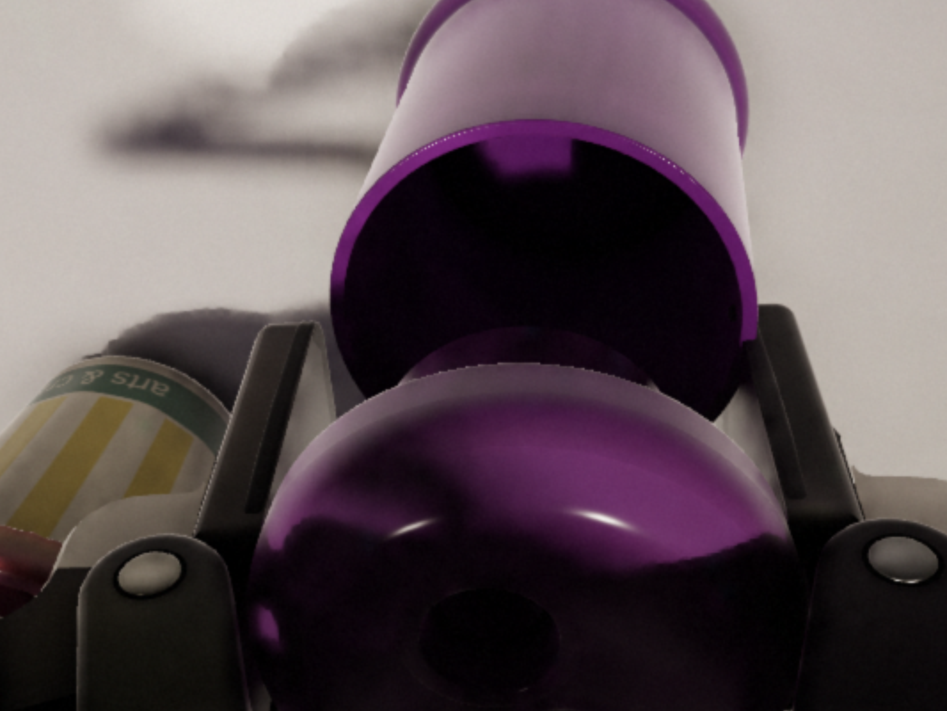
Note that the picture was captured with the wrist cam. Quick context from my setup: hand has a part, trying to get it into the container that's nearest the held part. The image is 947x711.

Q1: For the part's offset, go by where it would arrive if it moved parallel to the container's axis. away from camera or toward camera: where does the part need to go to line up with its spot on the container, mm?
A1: toward camera, 10 mm
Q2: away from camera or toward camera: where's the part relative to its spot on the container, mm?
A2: away from camera, 10 mm
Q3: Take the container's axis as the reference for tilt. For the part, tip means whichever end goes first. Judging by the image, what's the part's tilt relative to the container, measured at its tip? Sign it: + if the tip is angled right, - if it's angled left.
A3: -4°
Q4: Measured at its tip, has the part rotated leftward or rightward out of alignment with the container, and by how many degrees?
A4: Leftward, 4°
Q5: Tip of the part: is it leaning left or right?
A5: Left.
